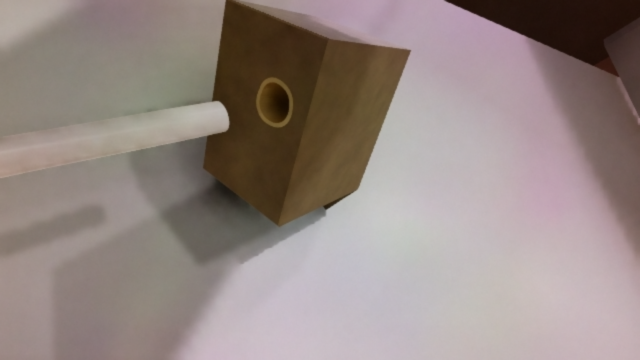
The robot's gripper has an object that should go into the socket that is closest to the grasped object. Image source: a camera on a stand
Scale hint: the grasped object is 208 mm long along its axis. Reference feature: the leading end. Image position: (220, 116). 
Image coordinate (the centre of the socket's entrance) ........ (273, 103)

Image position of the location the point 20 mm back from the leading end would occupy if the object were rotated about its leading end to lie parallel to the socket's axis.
(142, 125)
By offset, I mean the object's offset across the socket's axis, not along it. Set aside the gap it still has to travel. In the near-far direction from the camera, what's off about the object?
It's too far from the camera.
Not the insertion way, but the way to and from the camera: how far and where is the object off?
3 mm too far from the camera
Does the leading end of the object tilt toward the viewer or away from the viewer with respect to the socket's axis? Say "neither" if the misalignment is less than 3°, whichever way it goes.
toward
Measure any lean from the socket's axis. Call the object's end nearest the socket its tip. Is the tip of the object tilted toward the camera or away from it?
toward
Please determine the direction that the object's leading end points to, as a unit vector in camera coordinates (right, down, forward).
[0.68, -0.28, 0.68]
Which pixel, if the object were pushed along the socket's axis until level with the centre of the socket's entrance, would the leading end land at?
(267, 111)
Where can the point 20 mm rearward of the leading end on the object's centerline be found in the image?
(139, 131)
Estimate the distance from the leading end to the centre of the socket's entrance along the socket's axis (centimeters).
1.7
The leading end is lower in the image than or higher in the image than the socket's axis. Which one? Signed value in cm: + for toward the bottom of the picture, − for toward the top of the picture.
0.2
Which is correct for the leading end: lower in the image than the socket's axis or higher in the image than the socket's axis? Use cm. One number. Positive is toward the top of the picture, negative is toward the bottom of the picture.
-0.2
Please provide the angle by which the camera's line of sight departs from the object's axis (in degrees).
60
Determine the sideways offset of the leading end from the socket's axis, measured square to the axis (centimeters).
0.4
